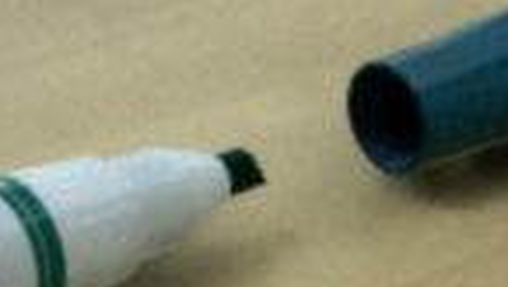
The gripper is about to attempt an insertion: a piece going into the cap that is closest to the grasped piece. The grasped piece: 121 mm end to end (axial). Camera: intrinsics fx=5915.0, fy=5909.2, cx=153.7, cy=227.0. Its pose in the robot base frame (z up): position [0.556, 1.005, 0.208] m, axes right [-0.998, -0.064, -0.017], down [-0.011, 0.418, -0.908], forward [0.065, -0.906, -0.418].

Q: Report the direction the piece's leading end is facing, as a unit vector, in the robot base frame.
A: [-0.71, -0.70, -0.02]
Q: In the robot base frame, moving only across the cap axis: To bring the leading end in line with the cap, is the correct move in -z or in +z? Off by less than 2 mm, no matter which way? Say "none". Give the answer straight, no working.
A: none
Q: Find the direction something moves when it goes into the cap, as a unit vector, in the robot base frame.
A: [-0.72, -0.70, -0.01]
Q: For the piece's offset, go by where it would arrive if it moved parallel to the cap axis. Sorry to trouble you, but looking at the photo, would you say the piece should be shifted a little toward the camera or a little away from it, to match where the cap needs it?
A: toward
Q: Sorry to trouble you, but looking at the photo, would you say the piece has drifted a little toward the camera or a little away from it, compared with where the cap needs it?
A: away
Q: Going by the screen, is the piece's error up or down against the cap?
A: The error is down on the screen.
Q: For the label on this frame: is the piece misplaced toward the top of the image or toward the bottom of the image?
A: Bottom
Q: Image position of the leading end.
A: [260, 169]
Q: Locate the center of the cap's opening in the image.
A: [386, 118]
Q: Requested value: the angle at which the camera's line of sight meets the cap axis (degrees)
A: 51.3 deg
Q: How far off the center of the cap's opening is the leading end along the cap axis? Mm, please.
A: 19 mm
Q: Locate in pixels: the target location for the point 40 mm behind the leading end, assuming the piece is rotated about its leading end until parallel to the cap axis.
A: [1, 262]
